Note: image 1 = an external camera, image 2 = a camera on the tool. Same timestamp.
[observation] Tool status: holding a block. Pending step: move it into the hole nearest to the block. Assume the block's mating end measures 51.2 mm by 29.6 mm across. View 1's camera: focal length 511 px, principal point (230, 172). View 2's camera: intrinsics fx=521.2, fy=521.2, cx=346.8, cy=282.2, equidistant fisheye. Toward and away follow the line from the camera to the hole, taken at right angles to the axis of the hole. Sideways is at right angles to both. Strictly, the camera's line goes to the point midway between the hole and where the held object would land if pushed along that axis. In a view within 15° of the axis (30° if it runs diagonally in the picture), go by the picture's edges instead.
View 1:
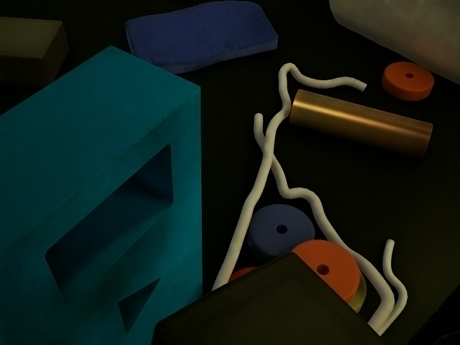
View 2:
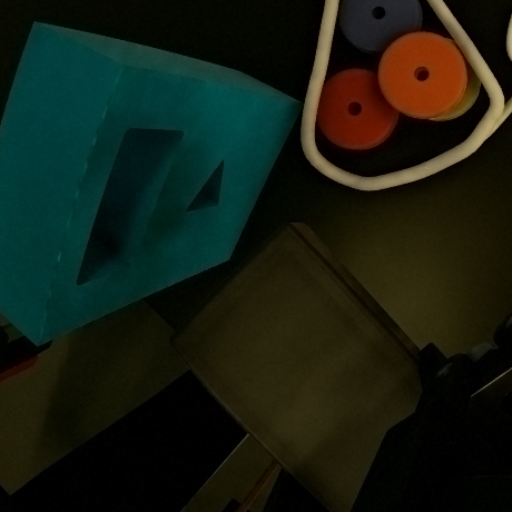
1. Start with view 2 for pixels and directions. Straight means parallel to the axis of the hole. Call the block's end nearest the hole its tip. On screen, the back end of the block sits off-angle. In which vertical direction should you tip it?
Up
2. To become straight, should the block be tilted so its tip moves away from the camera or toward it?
It should be tilted so its tip moves away from the camera.
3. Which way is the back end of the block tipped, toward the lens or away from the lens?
Away from the lens
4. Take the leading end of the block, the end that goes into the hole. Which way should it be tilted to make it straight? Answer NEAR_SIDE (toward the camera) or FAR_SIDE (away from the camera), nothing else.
FAR_SIDE
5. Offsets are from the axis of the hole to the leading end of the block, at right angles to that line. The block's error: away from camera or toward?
Away from the camera.
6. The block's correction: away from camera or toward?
Toward the camera.
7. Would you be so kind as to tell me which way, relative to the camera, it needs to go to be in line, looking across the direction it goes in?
Toward the camera
